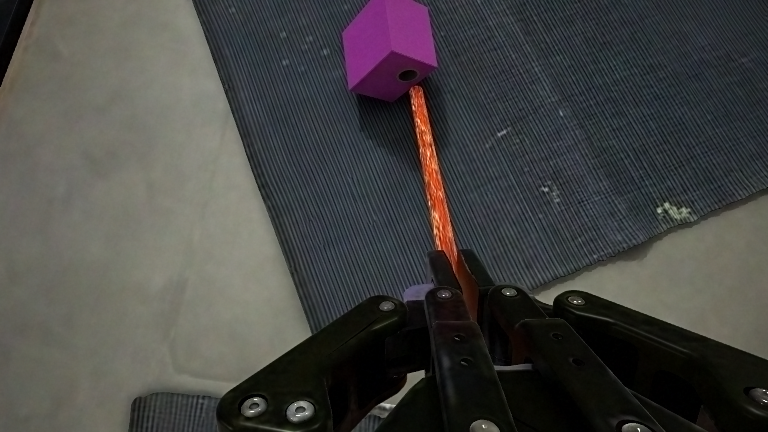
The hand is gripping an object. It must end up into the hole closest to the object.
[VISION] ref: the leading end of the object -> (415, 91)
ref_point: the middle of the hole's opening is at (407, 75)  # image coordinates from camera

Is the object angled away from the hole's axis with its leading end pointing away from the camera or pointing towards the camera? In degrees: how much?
away, 28°
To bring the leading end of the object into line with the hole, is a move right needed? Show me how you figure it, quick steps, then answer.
Leading end at (415, 91), hole at (407, 75)
Gap along the axis ≈ 8.9 mm
Pushed straight in, it lands at (413, 79)
Its miss has a component of 5.4 px right
Scale that way ≈ 1.55 px/mm
Offset = 5.4 / 1.55 = 3.5 mm
Answer: no
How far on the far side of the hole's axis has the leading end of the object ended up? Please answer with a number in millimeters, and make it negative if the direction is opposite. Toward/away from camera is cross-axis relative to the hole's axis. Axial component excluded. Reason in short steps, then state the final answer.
Leading end at (415, 91), hole at (407, 75)
Gap along the axis ≈ 8.9 mm
Pushed straight in, it lands at (413, 79)
Its miss has a component of 4.5 px away from the camera
Scale that way ≈ 0.84 px/mm
Offset = 4.5 / 0.84 = 5.4 mm
Answer: 5.4
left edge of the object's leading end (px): (409, 92)
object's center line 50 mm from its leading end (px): (425, 139)
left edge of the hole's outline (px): (398, 77)
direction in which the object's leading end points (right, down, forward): [-0.05, -0.75, 0.66]
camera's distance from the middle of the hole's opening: 27.8 cm
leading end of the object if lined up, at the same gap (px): (409, 87)
